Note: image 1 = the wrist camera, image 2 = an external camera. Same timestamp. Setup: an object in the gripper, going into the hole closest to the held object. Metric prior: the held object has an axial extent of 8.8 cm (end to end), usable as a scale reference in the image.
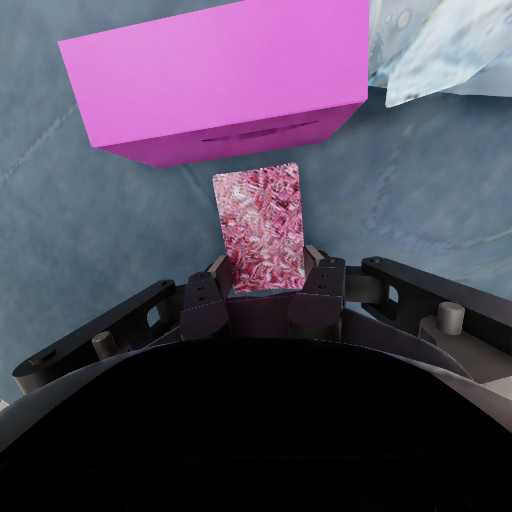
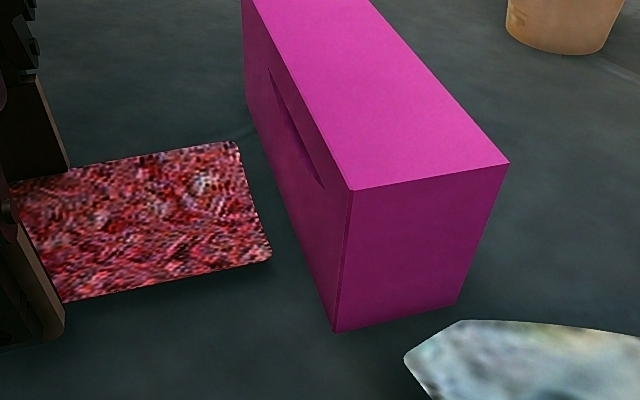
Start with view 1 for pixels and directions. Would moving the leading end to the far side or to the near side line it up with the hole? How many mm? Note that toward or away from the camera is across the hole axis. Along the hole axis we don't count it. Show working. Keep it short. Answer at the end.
View 1: leading end at (253, 168), hole at (257, 134)
View 2: leading end at (253, 198), hole at (292, 131)
Let g be the gap along the axis, d the offset away from view 1's camera, and s the offset to the right in view 1
s ≈ -4.1 mm
In view 1 it looks 18.6 mm out along the axis: 0.96 g + 0.29 d + 0.01 s = 18.6
In view 2 it looks 19.1 mm across the axis (down is positive): 0.78 d + 0.62 s = 19.1
Solving: g = 11.0 mm, d = 27.7 mm
Answer: 27.7 mm to the near side
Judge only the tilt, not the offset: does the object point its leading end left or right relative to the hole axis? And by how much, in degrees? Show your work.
Leading end at (253, 168)
50 mm back along its center line: (263, 243)
If it were straight, that would be at (263, 243)
The difference has a component of 0.7 px right
At about 1.39 px/mm, that's 0.7 / 1.39 = 0.5 mm
Its tail end leans asin(0.5 / 50) = 1° that way, so its leading end points left
Answer: 1° left
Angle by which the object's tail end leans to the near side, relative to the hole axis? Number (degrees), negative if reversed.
-1
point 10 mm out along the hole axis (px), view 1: (259, 156)
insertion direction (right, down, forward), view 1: [-0.13, -0.96, -0.26]
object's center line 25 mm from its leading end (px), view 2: (173, 214)
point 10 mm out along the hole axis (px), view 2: (257, 136)
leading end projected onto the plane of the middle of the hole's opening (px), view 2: (287, 193)
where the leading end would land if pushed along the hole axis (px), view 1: (251, 150)
